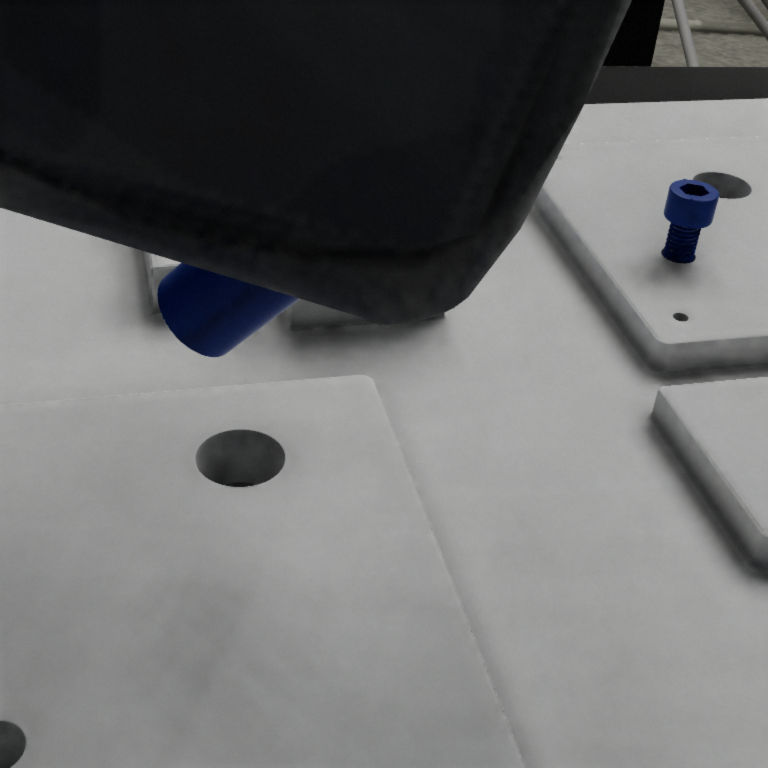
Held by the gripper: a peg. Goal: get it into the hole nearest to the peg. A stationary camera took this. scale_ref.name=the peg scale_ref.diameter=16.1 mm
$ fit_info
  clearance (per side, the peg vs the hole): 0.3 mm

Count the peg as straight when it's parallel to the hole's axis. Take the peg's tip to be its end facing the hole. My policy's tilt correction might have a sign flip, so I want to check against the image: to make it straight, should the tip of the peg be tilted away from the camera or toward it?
The tip should be tilted toward the camera.
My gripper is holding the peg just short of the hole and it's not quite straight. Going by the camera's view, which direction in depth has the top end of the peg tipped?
Toward the camera
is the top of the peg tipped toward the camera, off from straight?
yes
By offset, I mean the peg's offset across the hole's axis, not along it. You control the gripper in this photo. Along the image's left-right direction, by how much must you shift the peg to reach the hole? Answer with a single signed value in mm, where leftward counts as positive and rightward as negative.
-7.5 mm
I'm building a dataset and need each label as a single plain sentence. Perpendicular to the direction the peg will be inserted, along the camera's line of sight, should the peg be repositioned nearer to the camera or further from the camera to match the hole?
It should be repositioned further from the camera.
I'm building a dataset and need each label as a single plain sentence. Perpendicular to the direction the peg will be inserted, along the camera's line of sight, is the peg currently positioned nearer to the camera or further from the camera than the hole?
It is positioned nearer to the camera.
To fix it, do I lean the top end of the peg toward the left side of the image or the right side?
Left side
